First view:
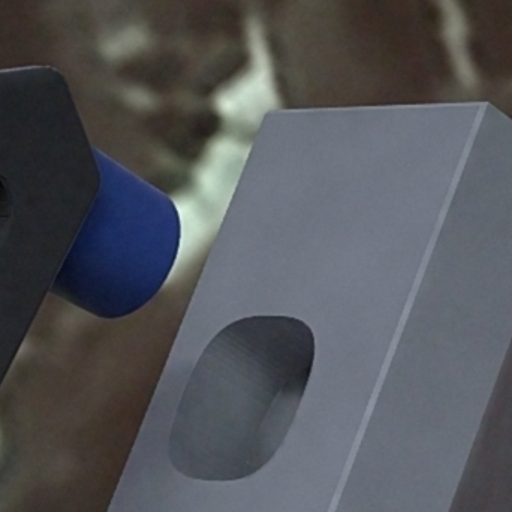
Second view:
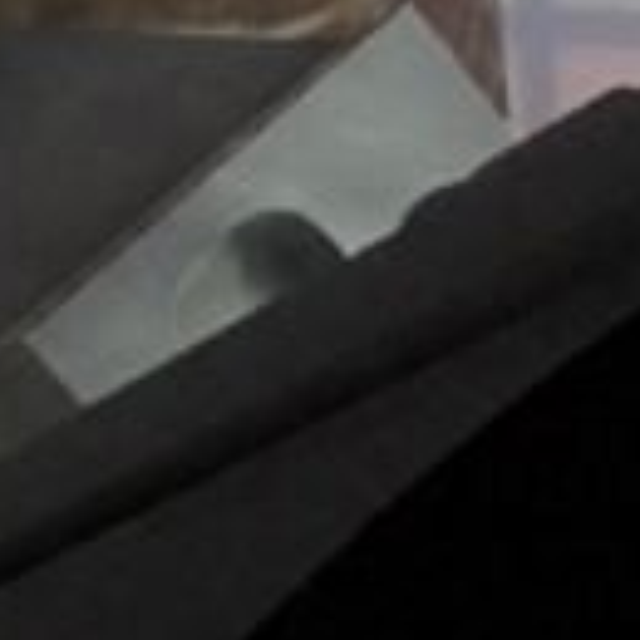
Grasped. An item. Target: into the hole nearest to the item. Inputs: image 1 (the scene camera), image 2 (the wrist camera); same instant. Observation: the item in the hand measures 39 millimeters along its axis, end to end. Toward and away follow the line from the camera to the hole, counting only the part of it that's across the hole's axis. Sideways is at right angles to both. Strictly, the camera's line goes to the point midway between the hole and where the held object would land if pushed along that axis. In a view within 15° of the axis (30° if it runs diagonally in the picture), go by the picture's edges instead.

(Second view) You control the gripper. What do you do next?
Tilt the item's tail end 6.7° up in the image and 2.3° farther from the camera, pivoting on its leading end. Move the item 7.2 mm closer to the camera. Then slide it straight in.
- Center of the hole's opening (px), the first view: x=240, y=397
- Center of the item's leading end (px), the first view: x=129, y=254
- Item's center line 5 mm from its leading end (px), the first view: x=99, y=237
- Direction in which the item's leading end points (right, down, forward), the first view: [0.60, 0.34, 0.73]
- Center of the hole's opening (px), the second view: x=280, y=321
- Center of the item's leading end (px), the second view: x=462, y=269
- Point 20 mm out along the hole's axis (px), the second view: x=370, y=293
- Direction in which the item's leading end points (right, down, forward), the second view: [-0.55, 0.12, 0.83]
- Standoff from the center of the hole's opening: 24.9 mm
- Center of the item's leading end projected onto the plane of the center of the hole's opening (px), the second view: x=340, y=307
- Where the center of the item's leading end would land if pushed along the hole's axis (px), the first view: x=279, y=350
